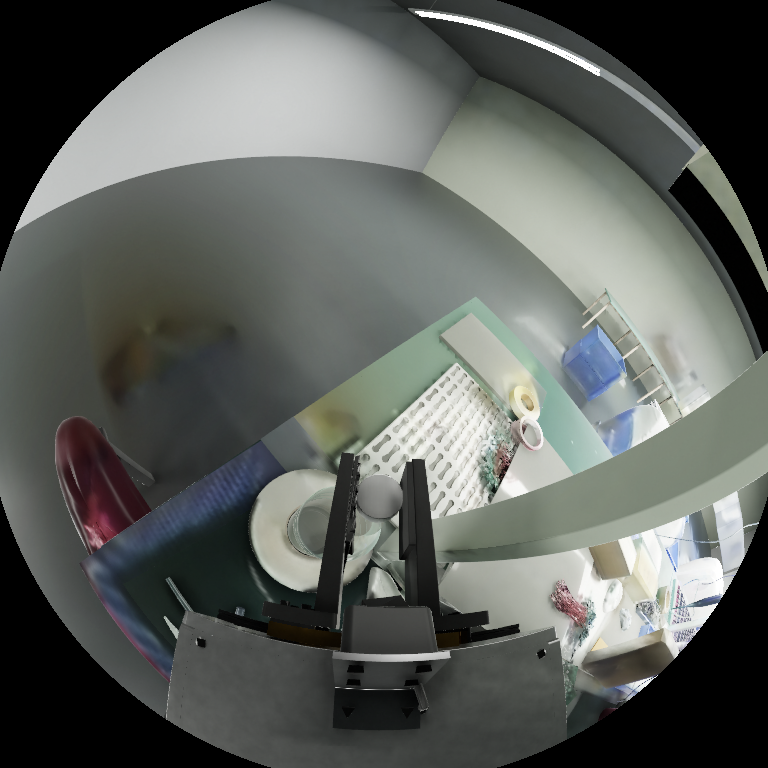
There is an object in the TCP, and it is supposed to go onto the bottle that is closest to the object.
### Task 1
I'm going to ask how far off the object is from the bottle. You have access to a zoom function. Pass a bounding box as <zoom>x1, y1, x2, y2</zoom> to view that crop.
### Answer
<zoom>330, 460, 440, 570</zoom>
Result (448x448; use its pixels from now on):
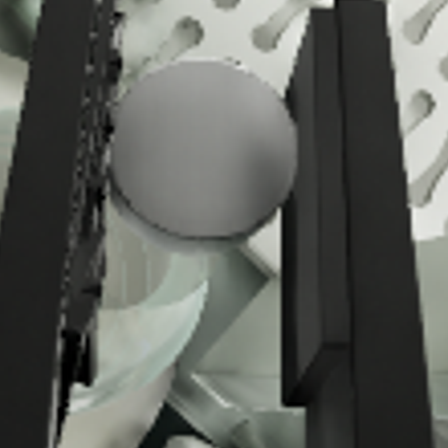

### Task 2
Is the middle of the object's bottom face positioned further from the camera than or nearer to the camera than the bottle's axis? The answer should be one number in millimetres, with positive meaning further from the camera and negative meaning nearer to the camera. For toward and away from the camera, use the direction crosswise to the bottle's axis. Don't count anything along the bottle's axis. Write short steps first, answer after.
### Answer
Leading end at [194, 169], bottle at [149, 232]
Gap along the axis ≈ 7.2 mm
Pushed straight on, it lands at [175, 177]
Its miss has a component of 44.2 px further from the camera
Scale that way ≈ 6.56 px/mm
Offset = 44.2 / 6.56 = 6.7 mm
Final answer: 6.7

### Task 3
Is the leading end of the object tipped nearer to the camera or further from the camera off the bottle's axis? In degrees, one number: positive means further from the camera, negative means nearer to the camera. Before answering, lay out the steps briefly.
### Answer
Leading end at [194, 169]
10 mm back along its center line: [201, 153]
If it were straight, that would be at [222, 158]
The difference has a component of 16.7 px nearer to the camera
At about 7.02 px/mm, that's 16.7 / 7.02 = 2.4 mm
Its tail end leans asin(2.4 / 10) = 14° that way, so its leading end points further from the camera
Final answer: 14
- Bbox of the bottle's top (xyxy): [73, 157, 221, 307]
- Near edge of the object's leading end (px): [109, 202]
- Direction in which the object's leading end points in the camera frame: [-0.11, 0.60, 0.79]
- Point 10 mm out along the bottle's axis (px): [174, 225]
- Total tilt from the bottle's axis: 17°
